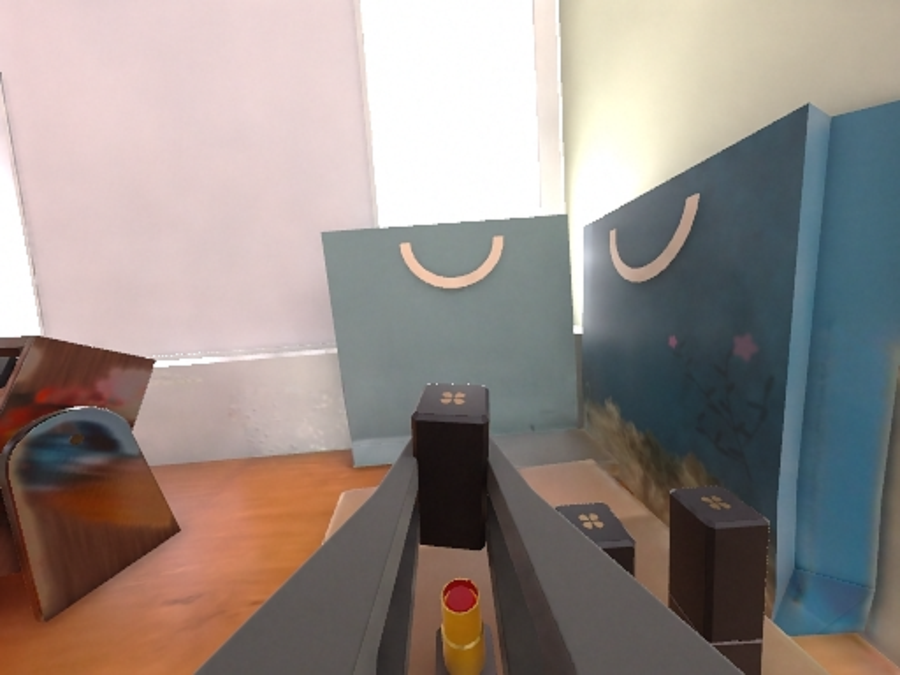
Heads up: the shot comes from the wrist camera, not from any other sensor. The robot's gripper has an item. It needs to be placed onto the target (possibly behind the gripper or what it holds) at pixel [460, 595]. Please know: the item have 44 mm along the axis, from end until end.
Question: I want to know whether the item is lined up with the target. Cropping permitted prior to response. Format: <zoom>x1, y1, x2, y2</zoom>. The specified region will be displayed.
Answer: <zoom>230, 320, 540, 630</zoom>
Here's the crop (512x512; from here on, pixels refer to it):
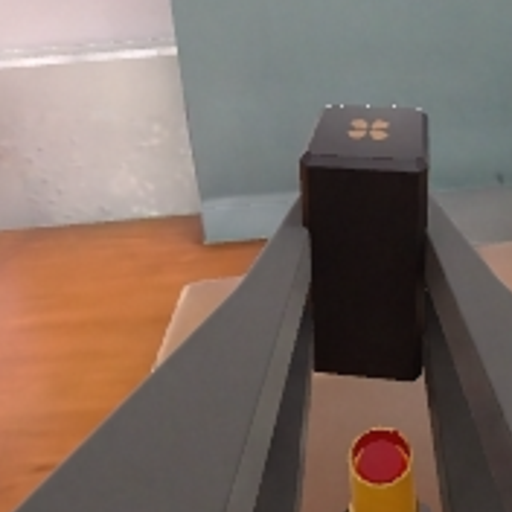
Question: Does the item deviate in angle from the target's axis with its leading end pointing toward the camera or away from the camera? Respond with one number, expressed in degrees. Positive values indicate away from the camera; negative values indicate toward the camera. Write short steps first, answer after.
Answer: Leading end at (369, 328)
30 mm back along its center line: (369, 198)
If it were straight, that would be at (357, 183)
The difference has a component of 12.7 px toward the camera
At about 2.32 px/mm, that's 12.7 / 2.32 = 5.5 mm
Its rear end leans asin(5.5 / 30) = 11° that way, so its leading end points away from the camera
=> 11
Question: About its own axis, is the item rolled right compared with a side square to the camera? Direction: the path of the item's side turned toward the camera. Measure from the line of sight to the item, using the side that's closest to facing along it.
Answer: no
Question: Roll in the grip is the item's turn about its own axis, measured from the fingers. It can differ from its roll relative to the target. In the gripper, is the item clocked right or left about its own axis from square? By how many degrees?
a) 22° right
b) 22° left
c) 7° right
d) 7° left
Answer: d
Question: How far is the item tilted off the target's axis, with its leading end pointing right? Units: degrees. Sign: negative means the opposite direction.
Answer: -3
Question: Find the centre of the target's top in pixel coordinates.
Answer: (380, 455)
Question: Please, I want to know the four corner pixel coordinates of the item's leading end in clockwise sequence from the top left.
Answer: (326, 284), (422, 292), (422, 383), (306, 372)
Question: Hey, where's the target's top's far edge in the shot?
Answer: (378, 427)
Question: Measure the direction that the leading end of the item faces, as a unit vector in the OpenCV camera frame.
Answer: [0.01, 0.95, 0.30]
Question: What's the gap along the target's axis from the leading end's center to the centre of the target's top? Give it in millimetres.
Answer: 28.6 mm
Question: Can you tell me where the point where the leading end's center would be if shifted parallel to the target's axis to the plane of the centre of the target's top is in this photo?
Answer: (379, 457)
